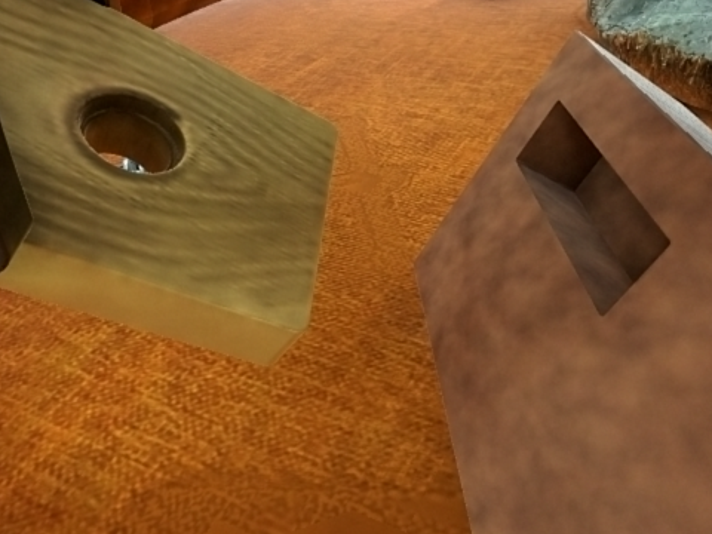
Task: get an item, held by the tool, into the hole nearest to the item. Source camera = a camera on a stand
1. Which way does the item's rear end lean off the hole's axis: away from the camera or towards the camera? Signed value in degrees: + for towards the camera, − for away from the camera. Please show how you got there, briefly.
If it were straight, the item would be seen about 76° from end-on
It's seen about 76° from end-on
Its rear end leans 76 - 76 = 0°
So: 0

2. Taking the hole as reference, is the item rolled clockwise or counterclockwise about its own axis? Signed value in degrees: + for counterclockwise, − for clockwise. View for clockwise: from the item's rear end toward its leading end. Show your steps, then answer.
Across its leading end, its midline runs from (290, 353) to (325, 146)
Matched to the hole, that would run from (311, 327) to (309, 171)
So it's rolled about 17° clockwise
So: -17

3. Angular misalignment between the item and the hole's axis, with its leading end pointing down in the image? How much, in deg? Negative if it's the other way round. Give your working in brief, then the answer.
Leading end at (310, 236)
30 mm back along its center line: (81, 141)
If it were straight, that would be at (79, 146)
The difference has a component of 5.2 px up in the image
At about 8.2 px/mm, that's 5.2 / 8.2 = 0.6 mm
Its rear end leans asin(0.6 / 30) = 1° that way, so its leading end points down in the image
So: 1

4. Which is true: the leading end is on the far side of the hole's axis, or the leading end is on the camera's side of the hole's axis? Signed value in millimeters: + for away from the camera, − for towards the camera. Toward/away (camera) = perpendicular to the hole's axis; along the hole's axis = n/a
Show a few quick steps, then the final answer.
Leading end at (310, 236), hole at (576, 192)
Gap along the axis ≈ 28.1 mm
Pushed straight in, it lands at (469, 298)
Its miss has a component of 52.6 px away from the camera
Scale that way ≈ 3.43 px/mm
Offset = 52.6 / 3.43 = 15.3 mm
So: 15.3
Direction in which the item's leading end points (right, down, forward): [0.81, 0.34, 0.48]
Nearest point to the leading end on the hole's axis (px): (404, 98)
